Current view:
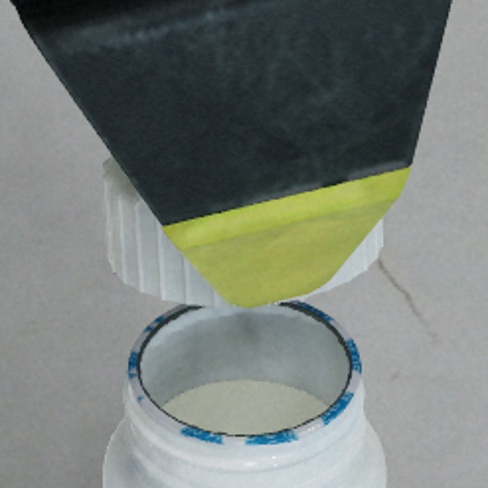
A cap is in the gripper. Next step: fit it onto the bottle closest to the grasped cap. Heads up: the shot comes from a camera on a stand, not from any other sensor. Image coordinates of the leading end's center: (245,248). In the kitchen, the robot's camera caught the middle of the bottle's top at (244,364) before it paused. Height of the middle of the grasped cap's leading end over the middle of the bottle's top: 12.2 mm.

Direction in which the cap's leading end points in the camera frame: [0.08, 0.90, 0.43]
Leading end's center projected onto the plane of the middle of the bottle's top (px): (245,309)
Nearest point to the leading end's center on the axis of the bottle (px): (244,303)
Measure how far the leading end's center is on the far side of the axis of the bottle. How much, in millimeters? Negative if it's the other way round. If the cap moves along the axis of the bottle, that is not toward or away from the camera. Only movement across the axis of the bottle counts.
13
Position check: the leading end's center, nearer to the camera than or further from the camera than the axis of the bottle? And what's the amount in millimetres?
13 mm further
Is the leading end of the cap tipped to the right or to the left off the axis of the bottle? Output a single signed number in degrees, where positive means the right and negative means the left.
3
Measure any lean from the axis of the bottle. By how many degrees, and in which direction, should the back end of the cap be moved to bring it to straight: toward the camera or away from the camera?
14°, toward the camera
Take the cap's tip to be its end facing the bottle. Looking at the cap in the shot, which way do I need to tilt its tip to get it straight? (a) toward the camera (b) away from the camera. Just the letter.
b
